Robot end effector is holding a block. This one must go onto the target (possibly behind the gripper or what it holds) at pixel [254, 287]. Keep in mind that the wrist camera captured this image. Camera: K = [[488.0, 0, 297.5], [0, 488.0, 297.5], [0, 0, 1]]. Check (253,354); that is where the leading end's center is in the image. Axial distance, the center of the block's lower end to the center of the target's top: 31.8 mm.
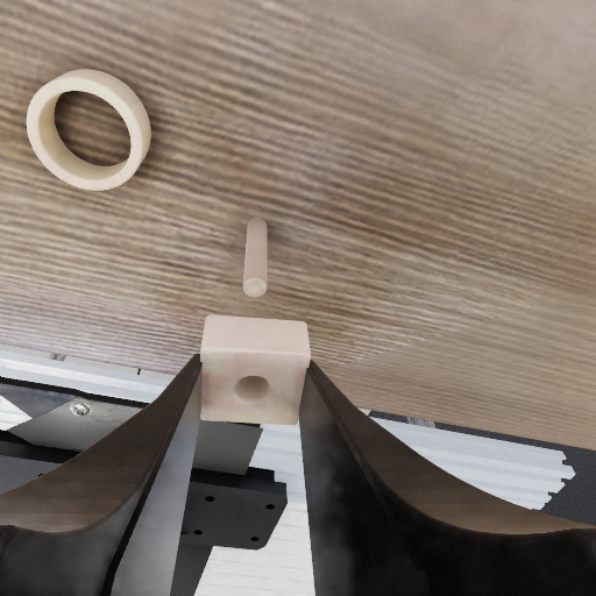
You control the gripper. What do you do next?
Shift the block 3.8 mm toward the camera. Then slide it straight on.
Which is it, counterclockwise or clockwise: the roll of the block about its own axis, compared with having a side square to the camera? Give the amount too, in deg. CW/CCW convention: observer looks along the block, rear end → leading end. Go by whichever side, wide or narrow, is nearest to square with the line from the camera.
clockwise, 4°
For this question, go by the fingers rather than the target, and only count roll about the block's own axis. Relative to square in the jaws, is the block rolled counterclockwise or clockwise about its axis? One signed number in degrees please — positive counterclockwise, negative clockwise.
-1
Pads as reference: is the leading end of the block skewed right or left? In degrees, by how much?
right, 1°
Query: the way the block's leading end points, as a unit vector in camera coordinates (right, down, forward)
[-0.06, -0.56, 0.83]
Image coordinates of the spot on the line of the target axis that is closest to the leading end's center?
(252,345)
